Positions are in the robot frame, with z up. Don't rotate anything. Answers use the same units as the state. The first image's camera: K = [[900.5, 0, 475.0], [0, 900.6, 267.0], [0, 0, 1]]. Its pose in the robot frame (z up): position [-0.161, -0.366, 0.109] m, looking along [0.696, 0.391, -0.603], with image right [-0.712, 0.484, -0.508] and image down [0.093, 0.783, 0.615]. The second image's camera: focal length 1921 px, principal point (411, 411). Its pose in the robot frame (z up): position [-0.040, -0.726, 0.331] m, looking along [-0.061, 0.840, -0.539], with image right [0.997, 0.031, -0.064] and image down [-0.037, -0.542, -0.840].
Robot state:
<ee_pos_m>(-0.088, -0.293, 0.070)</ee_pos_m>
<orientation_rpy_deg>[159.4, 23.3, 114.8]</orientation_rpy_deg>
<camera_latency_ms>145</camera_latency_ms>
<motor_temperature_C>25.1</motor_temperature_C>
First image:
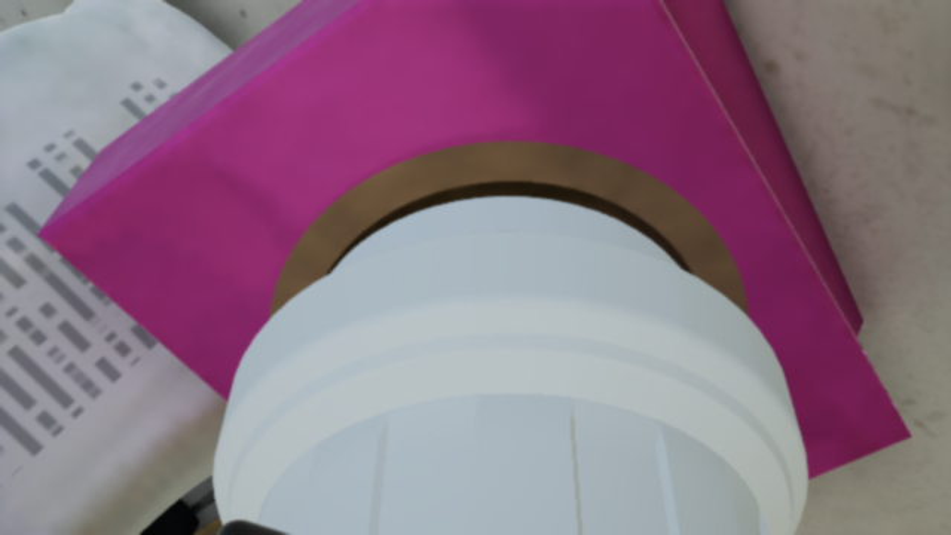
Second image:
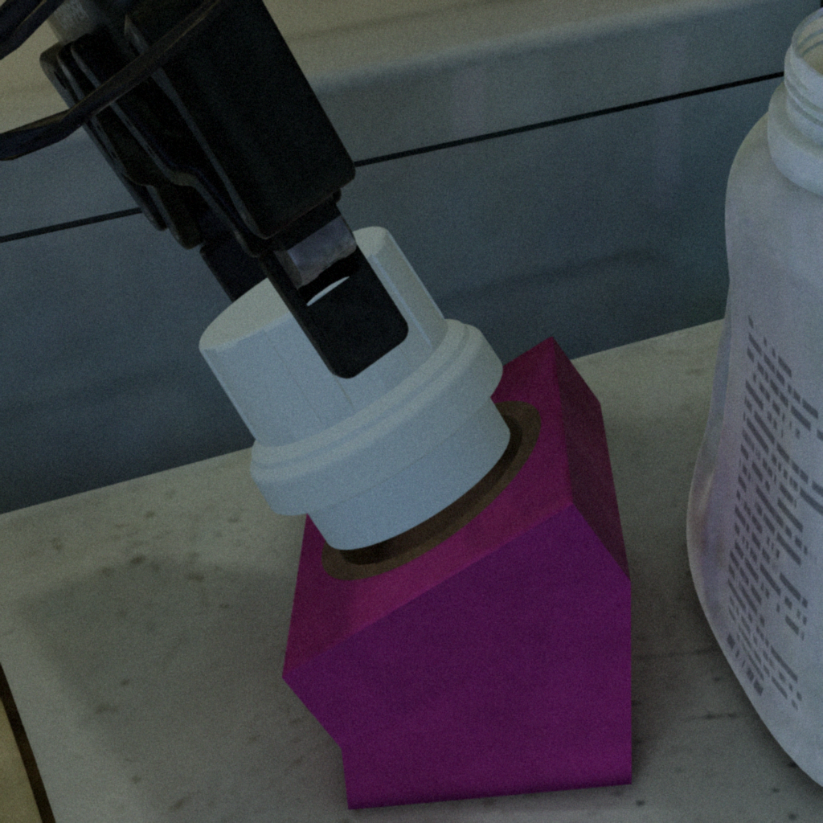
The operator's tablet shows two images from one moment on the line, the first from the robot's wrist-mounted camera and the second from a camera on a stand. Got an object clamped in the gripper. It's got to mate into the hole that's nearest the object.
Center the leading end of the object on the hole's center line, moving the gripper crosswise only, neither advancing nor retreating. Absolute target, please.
(-0.087, -0.290, 0.070)
